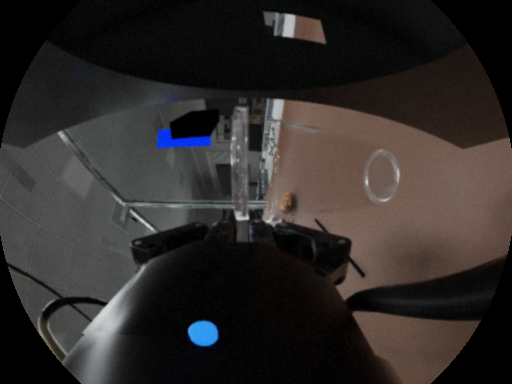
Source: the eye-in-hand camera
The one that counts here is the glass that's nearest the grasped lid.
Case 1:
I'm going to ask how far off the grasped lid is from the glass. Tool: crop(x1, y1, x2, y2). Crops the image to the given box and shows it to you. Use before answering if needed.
crop(140, 20, 380, 260)
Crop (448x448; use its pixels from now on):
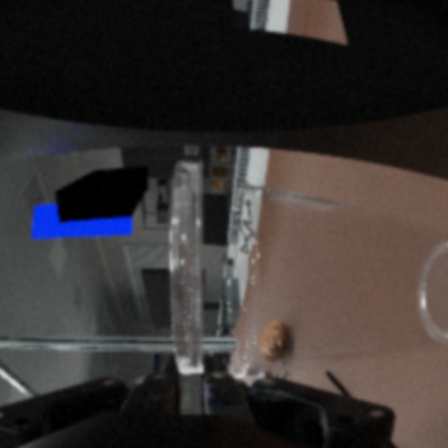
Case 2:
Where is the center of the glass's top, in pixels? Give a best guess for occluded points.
(235, 280)
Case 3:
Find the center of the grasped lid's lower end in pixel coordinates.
(203, 266)
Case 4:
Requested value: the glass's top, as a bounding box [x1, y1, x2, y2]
[227, 183, 251, 379]
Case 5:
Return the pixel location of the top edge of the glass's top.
(237, 184)
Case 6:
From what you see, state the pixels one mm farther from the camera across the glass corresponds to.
0.2
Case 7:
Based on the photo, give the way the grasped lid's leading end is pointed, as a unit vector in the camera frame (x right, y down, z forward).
[1.00, -0.02, 0.04]
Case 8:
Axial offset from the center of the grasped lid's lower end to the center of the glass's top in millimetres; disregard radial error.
16.4 mm
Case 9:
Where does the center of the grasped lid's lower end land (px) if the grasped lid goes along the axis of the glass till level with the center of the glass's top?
(237, 267)
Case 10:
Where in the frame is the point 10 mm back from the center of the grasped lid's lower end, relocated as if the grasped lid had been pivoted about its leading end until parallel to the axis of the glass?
(182, 266)
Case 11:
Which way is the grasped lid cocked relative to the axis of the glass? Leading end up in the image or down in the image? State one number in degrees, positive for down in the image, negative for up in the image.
-1
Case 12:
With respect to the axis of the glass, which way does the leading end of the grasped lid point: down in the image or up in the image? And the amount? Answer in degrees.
1 degree up
